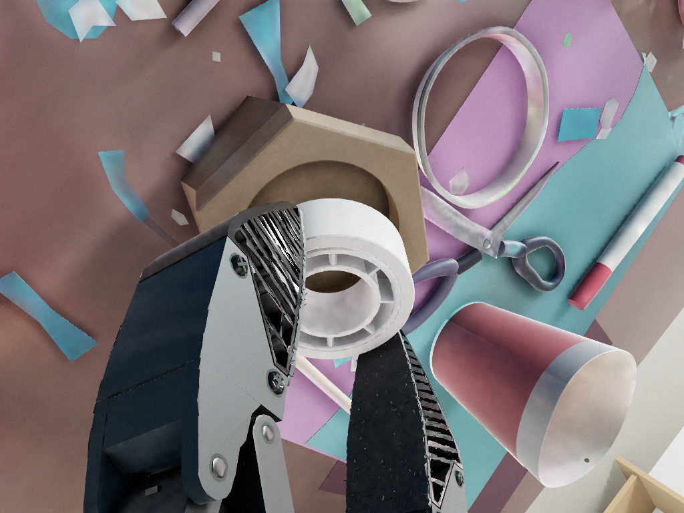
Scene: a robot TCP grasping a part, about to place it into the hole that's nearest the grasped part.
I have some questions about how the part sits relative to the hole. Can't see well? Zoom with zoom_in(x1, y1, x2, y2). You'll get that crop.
zoom_in(200, 100, 500, 400)
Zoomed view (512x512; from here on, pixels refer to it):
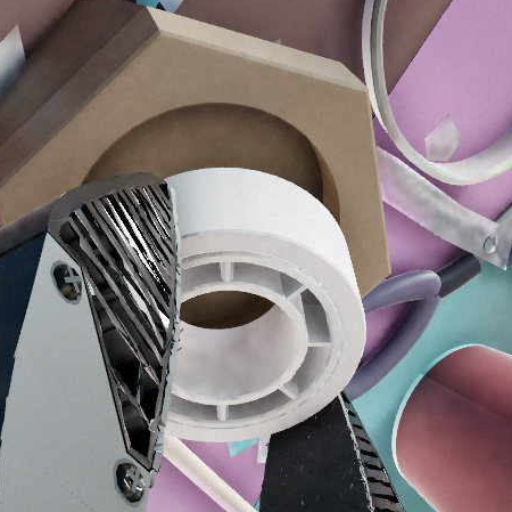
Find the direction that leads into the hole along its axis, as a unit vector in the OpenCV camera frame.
[-0.22, -0.47, 0.85]
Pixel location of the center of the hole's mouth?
[208, 235]
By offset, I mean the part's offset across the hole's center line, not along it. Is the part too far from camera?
Yes
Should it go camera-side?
Yes.
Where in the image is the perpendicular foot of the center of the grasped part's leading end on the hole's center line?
[219, 263]
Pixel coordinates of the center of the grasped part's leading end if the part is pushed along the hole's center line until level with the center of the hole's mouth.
[208, 249]
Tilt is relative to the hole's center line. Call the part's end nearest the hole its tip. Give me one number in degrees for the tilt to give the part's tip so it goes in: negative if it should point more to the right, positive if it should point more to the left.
+11°
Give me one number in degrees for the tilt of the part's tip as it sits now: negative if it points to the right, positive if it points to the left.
-11°
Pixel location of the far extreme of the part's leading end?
[259, 366]
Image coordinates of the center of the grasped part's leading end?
[220, 278]
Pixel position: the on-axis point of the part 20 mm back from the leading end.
[225, 345]
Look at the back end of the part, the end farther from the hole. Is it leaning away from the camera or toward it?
Away
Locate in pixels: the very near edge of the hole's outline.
[157, 114]
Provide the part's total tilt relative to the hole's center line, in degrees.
12 degrees
